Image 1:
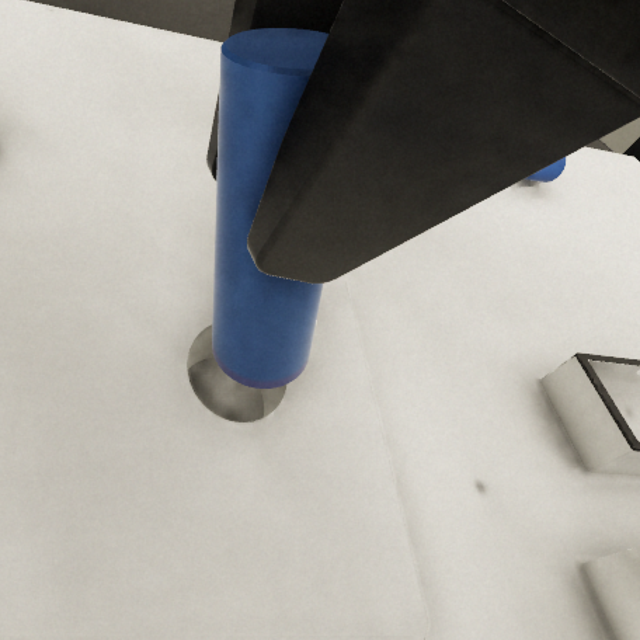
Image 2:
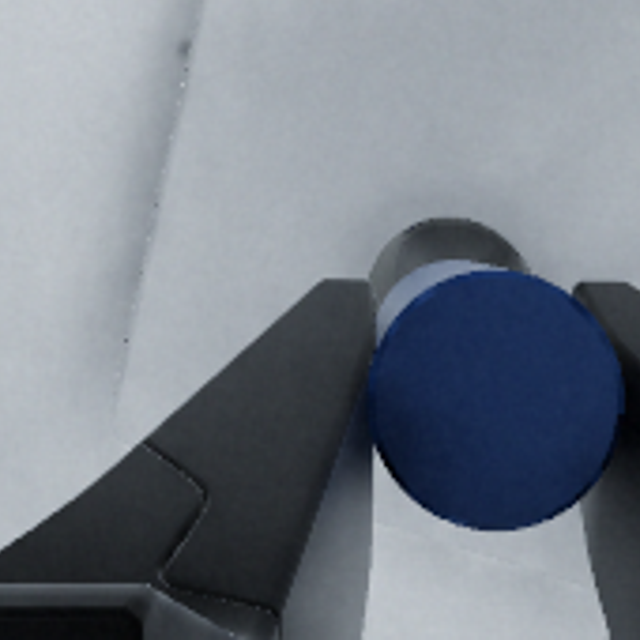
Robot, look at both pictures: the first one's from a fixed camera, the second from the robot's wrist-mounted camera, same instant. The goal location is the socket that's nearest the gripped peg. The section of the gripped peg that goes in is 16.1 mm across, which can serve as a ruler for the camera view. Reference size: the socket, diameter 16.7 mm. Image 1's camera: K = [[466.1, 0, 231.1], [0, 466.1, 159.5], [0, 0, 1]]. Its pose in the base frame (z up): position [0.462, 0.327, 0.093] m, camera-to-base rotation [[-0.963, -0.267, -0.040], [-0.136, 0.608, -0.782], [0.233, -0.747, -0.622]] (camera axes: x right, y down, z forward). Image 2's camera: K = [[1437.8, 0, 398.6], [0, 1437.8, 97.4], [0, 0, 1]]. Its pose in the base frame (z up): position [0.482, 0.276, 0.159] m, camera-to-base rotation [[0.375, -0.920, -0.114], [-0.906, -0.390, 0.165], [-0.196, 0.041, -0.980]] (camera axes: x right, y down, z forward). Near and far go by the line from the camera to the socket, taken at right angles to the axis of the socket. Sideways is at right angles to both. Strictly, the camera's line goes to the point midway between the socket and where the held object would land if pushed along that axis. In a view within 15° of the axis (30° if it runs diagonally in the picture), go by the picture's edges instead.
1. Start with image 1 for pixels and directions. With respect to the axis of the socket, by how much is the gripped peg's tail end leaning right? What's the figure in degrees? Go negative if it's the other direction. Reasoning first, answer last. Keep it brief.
Leading end at (260, 345)
30 mm back along its center line: (276, 194)
If it were straight, that would be at (326, 224)
The difference has a component of 58.4 px left
At about 7.95 px/mm, that's 58.4 / 7.95 = 7.3 mm
Its tail end leans asin(7.3 / 30) = 14° that way, so its leading end points right
Answer: -14
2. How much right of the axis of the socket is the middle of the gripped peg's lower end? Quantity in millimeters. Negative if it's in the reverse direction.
1.6
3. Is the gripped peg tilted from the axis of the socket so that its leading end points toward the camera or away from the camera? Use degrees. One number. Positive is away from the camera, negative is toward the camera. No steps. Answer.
-3
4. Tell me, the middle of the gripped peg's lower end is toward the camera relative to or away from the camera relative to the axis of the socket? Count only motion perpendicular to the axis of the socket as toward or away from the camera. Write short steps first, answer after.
Image 1: leading end at (260, 345), socket at (238, 366)
Image 2: leading end at (455, 343), socket at (449, 302)
Let g be the gap along the axis, d the offset away from image 1's camera, and s the offset to the right in image 1
s ≈ 1.6 mm
In image 1 it looks 4.6 mm out along the axis: 0.5 g + 0.87 d - 0.02 s = 4.6
In image 2 it looks 3.0 mm across the axis (right is positive): 1.0 d - 0.02 s = 3.0
Solving: g = 4.0 mm, d = 3.0 mm
Answer: away
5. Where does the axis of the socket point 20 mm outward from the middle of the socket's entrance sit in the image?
(272, 298)
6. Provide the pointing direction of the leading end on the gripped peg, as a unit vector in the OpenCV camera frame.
[-0.04, 0.86, 0.51]
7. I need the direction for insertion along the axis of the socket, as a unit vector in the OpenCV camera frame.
[-0.23, 0.75, 0.62]
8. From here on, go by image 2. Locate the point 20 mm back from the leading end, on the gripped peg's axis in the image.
(467, 360)
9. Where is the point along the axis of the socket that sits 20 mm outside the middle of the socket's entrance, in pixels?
(411, 345)
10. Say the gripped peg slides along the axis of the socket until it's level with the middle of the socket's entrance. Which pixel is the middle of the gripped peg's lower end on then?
(461, 335)
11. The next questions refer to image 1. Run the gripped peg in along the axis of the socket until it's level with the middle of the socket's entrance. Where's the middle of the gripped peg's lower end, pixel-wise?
(253, 357)
